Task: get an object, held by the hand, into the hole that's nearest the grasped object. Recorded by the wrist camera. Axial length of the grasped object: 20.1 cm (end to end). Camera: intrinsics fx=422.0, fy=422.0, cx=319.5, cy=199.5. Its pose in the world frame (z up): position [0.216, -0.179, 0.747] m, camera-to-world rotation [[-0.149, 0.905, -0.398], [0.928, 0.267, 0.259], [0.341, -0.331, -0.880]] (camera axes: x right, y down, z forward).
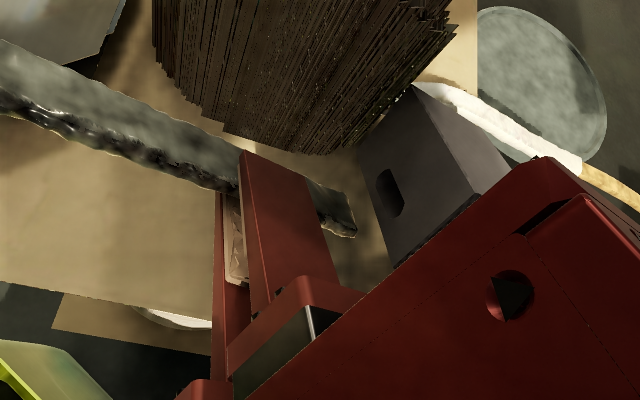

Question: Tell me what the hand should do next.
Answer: Tilt the object's rear end 5 degrees farther from the camera, pivoting on its leading end. Move the object 13.8 mm up in the image and 13.2 mm closer to the camera. Then push it straight in.
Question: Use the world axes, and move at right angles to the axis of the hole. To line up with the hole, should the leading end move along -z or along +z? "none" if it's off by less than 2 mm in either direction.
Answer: +z
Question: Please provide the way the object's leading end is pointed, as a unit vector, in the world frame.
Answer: [-0.03, 0.95, -0.31]
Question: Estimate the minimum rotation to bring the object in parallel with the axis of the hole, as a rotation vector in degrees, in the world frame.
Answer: [5, 0, -2]
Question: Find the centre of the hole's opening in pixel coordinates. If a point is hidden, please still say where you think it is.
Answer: (388, 193)
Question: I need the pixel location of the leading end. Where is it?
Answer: (350, 217)
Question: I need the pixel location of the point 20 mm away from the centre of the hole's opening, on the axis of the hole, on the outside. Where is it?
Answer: (344, 173)
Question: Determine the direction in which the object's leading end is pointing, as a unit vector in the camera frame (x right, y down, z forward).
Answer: [0.78, 0.33, 0.53]
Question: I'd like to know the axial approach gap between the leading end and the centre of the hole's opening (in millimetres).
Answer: 3.0 mm
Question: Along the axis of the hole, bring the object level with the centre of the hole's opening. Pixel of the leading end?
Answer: (356, 219)
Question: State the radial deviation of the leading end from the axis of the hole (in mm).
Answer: 19.1 mm
